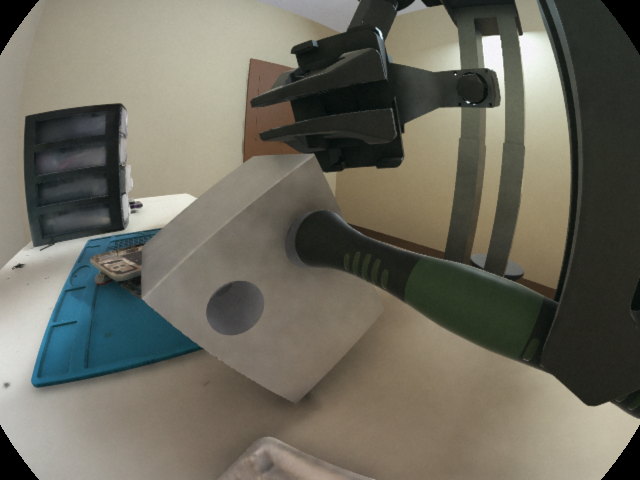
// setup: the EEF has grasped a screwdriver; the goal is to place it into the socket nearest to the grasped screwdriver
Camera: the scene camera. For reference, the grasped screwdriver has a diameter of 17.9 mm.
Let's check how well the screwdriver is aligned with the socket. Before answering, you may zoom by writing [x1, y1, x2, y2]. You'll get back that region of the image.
[230, 70, 550, 390]
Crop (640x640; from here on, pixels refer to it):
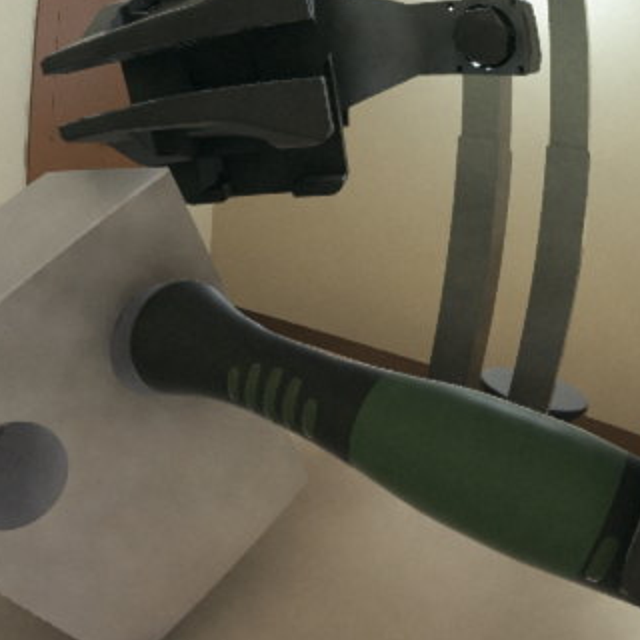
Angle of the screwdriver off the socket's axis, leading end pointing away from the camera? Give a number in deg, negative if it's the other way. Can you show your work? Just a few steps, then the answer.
Leading end at (170, 333)
50 mm back along its center line: (485, 467)
If it were straight, that would be at (484, 466)
The difference has a component of 1.0 px farther from the camera
At about 2.0 px/mm, that's 1.0 / 2.0 = 0.5 mm
Its back end leans asin(0.5 / 50) = 1° that way, so its leading end points closer to the camera
=> -1
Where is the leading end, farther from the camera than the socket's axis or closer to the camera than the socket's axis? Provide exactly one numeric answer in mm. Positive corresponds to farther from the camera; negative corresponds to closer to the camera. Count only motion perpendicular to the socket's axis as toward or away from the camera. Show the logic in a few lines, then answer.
Leading end at (170, 333), socket at (160, 341)
Gap along the axis ≈ 4.4 mm
Pushed straight in, it lands at (154, 326)
Its miss has a component of 11.3 px closer to the camera
Scale that way ≈ 4.8 px/mm
Offset = 11.3 / 4.8 = 2.4 mm
=> -2.4
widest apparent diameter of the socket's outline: 117 px
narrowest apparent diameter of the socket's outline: 90 px
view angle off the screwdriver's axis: 40 degrees
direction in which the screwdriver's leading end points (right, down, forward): [-0.61, -0.26, 0.75]
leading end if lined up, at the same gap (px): (176, 348)
